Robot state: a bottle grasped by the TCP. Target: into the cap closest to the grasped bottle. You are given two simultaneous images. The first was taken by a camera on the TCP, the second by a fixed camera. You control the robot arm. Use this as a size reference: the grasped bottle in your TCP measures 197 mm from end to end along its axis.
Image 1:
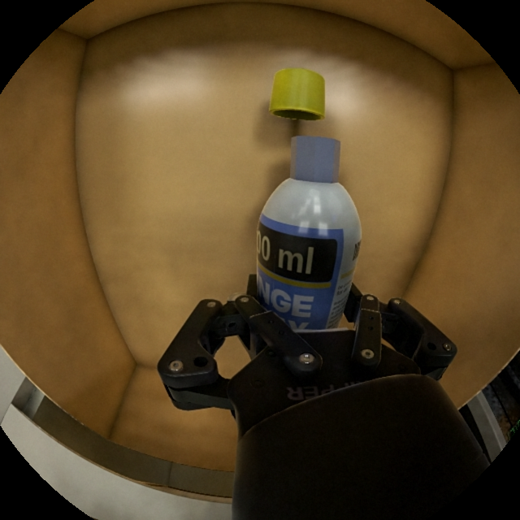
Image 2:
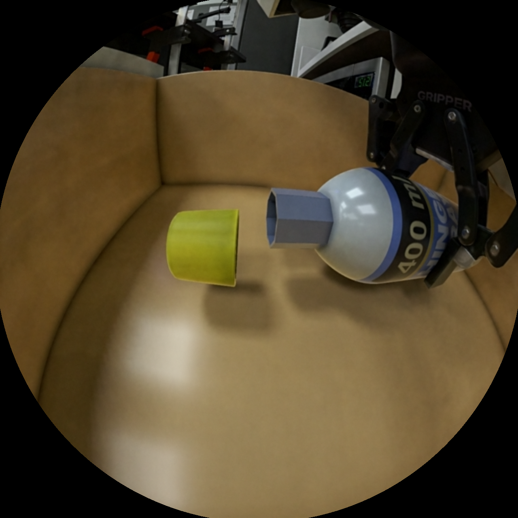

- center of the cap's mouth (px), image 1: (296, 115)
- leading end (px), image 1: (315, 139)
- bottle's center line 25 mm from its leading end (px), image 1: (313, 180)
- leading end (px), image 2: (270, 218)
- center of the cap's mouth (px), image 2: (236, 247)
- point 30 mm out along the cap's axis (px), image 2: (302, 251)
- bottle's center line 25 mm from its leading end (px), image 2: (320, 220)
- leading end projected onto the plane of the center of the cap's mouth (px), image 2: (239, 215)
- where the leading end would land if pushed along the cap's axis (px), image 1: (318, 115)

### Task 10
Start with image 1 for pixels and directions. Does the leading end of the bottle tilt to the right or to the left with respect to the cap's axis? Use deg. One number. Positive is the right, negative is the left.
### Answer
-4

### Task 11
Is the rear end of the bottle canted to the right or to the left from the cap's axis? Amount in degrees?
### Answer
4° right

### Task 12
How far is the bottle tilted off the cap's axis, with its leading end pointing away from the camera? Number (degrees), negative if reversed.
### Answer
+1

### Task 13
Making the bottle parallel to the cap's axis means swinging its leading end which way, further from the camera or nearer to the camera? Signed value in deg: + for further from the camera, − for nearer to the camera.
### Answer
-1

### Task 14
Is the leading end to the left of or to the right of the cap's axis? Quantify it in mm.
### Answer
12.4 mm right

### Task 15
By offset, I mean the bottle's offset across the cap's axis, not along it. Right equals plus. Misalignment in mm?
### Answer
12.4 mm

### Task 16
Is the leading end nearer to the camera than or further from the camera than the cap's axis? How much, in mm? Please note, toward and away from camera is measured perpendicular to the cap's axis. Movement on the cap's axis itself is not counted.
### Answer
7.8 mm nearer

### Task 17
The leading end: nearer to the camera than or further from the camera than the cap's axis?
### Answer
nearer

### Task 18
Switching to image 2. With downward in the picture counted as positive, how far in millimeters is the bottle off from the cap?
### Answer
-14.3 mm

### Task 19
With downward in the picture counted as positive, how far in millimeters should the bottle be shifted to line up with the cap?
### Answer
+14.3 mm

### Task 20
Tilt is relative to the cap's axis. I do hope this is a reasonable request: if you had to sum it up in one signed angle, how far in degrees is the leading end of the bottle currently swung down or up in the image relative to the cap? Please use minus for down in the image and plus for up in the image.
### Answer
-3°
